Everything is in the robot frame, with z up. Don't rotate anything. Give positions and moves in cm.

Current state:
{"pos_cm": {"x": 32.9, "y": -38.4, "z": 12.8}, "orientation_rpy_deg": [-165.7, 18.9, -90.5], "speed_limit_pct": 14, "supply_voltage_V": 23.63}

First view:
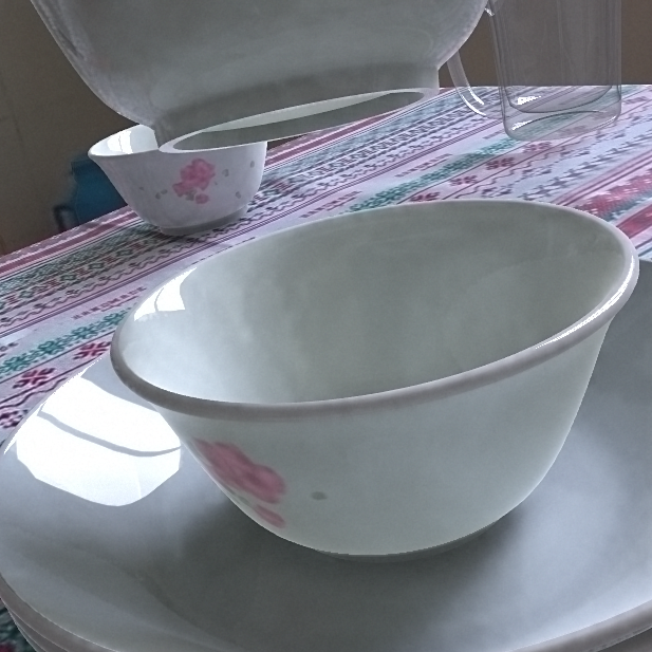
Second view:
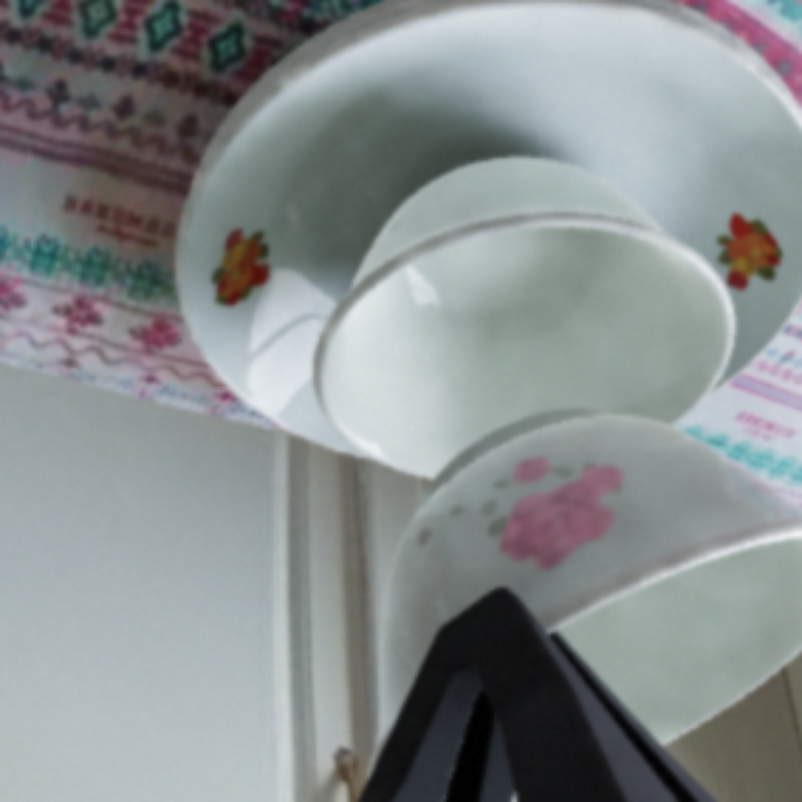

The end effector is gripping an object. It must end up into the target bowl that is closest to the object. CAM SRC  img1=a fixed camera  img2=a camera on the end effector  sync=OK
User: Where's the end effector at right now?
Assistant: {"x": 32.9, "y": -38.4, "z": 12.8}
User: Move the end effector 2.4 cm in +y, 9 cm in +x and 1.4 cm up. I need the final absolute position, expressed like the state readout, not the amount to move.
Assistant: {"x": 41.9, "y": -36.0, "z": 14.2}
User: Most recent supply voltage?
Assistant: 23.63 V
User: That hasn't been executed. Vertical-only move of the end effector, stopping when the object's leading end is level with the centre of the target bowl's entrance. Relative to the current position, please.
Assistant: {"x": 0.0, "y": 0.0, "z": -3.6}
